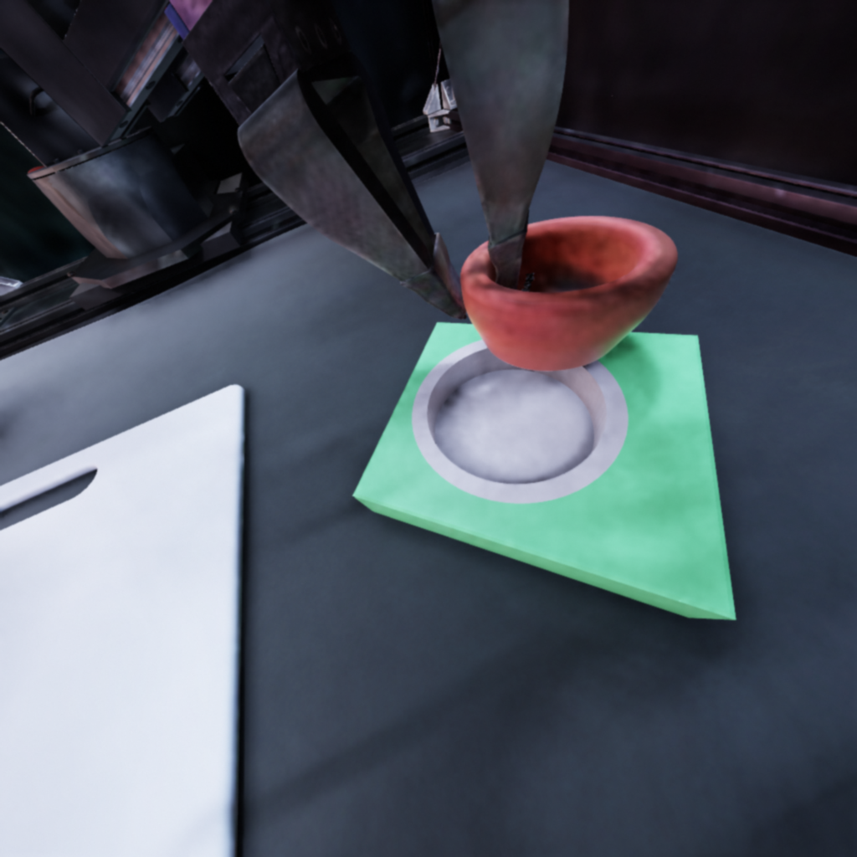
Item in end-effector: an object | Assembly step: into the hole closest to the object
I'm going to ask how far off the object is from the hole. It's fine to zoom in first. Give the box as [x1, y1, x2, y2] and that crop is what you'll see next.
[300, 220, 670, 590]
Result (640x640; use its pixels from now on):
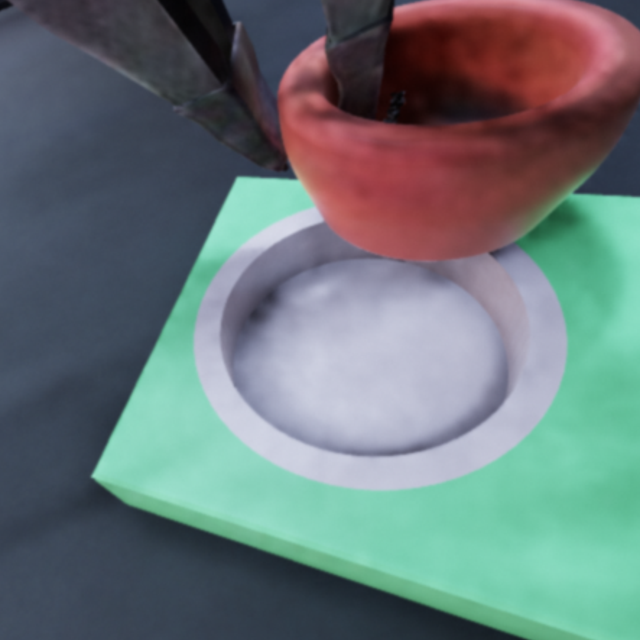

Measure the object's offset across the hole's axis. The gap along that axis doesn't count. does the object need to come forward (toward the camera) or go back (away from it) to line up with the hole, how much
forward, 33 mm

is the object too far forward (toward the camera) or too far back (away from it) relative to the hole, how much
too far back, 33 mm

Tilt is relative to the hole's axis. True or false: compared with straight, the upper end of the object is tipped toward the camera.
False
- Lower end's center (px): [426, 193]
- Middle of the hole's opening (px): [362, 317]
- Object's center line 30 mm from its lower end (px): [444, 66]
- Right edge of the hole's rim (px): [530, 330]
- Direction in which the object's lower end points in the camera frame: [0.20, 0.61, 0.77]
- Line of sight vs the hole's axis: 37°
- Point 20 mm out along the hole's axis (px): [365, 260]
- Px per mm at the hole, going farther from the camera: 3.3
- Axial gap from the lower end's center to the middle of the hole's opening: 10 mm
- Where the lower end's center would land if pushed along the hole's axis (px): [421, 223]
